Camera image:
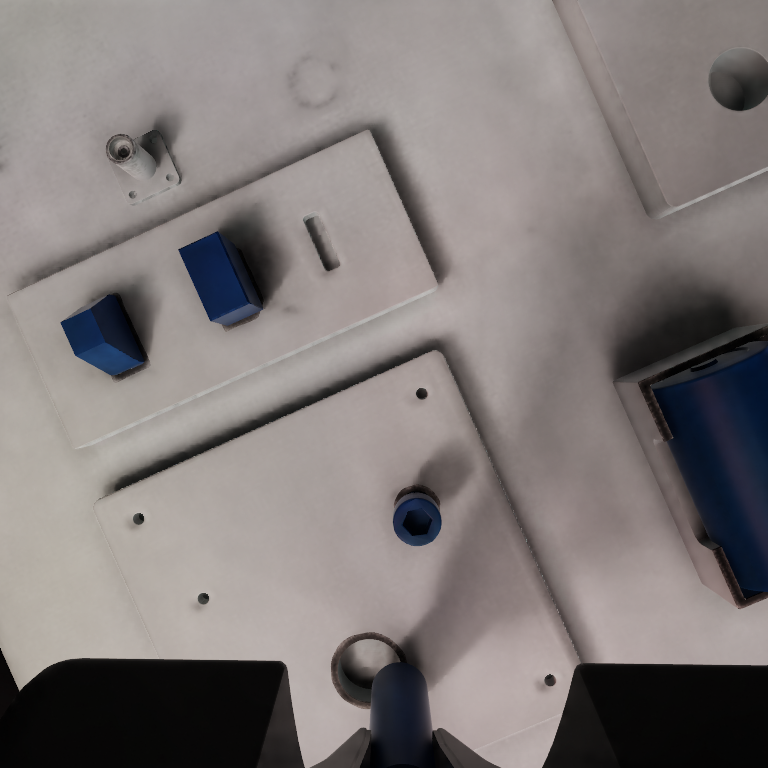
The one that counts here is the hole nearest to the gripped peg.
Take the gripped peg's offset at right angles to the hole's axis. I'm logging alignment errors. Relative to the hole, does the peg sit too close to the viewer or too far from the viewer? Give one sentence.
It sits too far from the viewer.

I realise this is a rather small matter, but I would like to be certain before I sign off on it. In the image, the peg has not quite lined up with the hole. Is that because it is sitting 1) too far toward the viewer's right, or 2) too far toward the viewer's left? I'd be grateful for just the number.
1

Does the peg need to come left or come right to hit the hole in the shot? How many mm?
Left, 9 mm
